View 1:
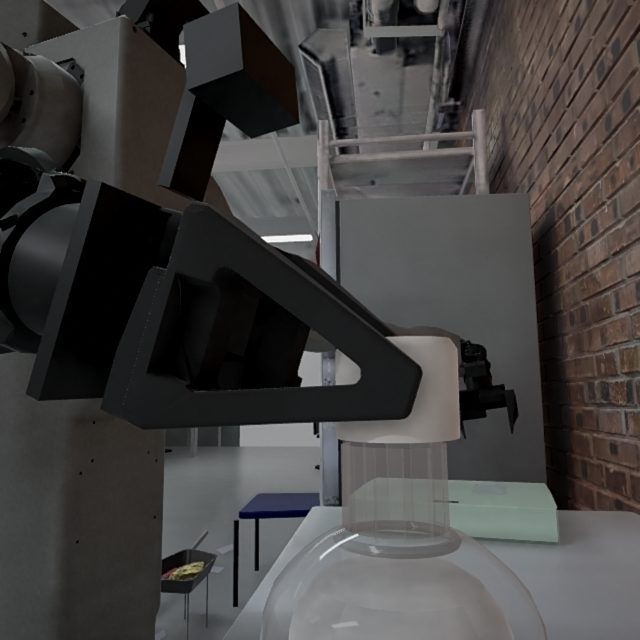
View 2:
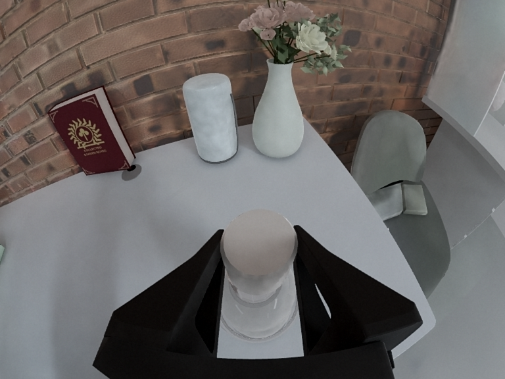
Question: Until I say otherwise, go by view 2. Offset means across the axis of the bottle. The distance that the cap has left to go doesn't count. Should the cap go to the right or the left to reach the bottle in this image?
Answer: The left
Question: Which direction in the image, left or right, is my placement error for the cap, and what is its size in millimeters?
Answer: Right, 2.9 mm
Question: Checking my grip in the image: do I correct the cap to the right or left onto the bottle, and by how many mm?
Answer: Left, 2.9 mm
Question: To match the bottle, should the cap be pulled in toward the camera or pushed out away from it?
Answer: Pulled in
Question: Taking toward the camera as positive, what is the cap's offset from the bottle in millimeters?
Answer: -1.7 mm
